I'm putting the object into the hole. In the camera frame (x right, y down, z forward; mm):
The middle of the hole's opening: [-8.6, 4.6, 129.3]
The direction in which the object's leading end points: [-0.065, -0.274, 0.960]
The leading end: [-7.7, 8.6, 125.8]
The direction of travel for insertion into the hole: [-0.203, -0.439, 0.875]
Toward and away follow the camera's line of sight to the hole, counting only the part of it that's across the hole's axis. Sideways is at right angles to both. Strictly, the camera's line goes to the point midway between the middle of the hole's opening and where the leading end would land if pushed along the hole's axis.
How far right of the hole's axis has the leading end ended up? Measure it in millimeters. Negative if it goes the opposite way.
-0.6

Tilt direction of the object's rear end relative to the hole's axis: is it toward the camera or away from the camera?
toward

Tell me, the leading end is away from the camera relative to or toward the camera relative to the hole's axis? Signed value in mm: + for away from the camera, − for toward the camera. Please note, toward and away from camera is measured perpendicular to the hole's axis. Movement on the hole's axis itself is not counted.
1.9

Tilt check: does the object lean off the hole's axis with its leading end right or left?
right
